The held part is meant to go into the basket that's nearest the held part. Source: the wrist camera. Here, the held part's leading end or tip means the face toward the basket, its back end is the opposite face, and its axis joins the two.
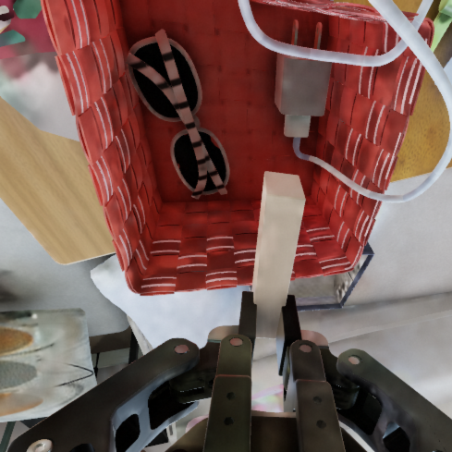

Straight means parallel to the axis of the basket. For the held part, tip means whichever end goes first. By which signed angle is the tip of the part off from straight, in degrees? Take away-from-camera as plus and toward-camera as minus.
+8°

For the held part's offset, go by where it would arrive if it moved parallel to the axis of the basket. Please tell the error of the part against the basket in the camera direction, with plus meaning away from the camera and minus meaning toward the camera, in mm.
+30 mm

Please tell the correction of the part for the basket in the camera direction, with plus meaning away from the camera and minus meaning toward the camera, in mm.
-30 mm

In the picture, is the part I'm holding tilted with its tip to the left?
No

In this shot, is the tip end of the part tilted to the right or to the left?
It's tilted to the right.

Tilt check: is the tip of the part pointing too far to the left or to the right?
right
